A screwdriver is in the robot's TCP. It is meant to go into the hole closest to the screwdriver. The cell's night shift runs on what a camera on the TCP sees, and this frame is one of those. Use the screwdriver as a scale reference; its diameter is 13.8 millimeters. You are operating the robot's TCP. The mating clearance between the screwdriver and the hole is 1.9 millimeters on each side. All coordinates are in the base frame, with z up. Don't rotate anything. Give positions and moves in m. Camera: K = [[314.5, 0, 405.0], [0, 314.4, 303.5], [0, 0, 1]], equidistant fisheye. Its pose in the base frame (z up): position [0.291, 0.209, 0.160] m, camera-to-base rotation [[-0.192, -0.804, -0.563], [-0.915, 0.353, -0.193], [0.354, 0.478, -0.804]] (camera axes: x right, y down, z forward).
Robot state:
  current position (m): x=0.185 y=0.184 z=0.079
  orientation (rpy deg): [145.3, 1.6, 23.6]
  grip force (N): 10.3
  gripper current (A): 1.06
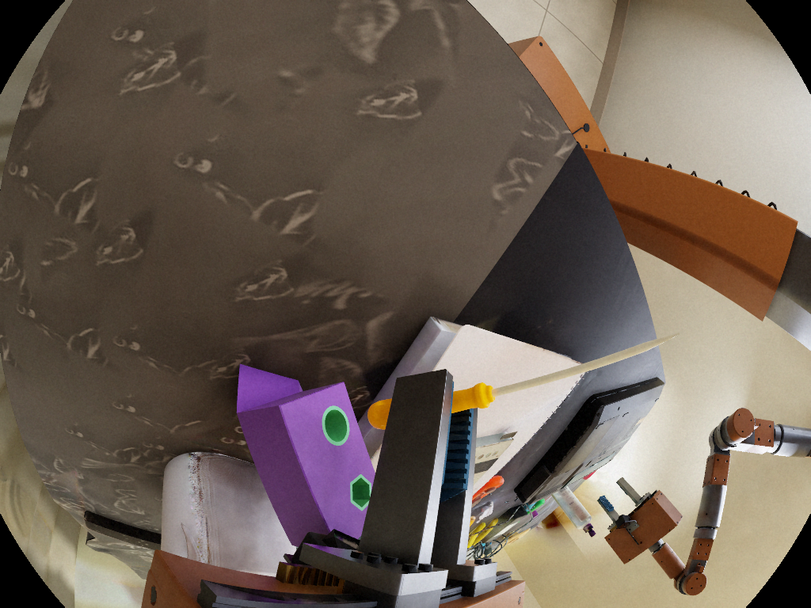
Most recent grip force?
10.3 N
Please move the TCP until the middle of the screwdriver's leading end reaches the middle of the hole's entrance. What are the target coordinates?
x=0.172 y=0.205 z=0.066
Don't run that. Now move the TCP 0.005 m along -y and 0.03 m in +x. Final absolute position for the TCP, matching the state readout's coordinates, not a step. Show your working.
Now at x=0.185 y=0.184 z=0.079
Move by x=0.030 y=-0.005 z=0.000
x: 0.185 + 0.030 = 0.215
y: 0.184 - 0.005 = 0.179
z: 0.079 + 0.000 = 0.079
Answer: x=0.215 y=0.179 z=0.079
